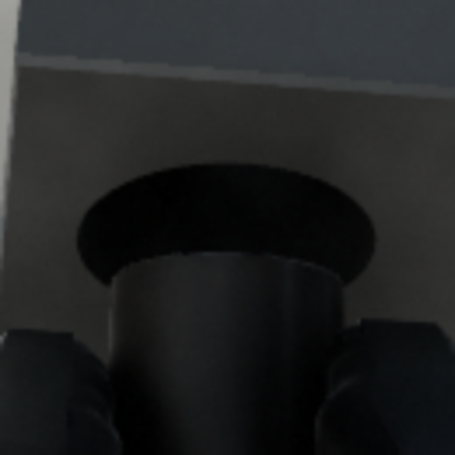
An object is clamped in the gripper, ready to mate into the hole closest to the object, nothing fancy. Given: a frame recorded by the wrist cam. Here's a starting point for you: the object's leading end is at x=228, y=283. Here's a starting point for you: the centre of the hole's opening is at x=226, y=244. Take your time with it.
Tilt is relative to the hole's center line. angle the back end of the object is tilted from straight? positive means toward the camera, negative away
-14°

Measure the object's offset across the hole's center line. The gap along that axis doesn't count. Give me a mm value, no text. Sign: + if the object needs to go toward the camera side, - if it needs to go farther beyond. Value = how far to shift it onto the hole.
-2.0

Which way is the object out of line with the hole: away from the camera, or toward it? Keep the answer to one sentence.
It is out of line toward the camera.

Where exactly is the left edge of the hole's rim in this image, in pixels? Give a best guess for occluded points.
x=76, y=244

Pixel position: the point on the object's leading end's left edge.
x=111, y=281

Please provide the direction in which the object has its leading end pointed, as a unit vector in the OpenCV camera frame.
[0.01, -0.88, 0.48]

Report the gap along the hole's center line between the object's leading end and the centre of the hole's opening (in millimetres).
3.9 mm

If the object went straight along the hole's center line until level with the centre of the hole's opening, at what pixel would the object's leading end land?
x=228, y=228
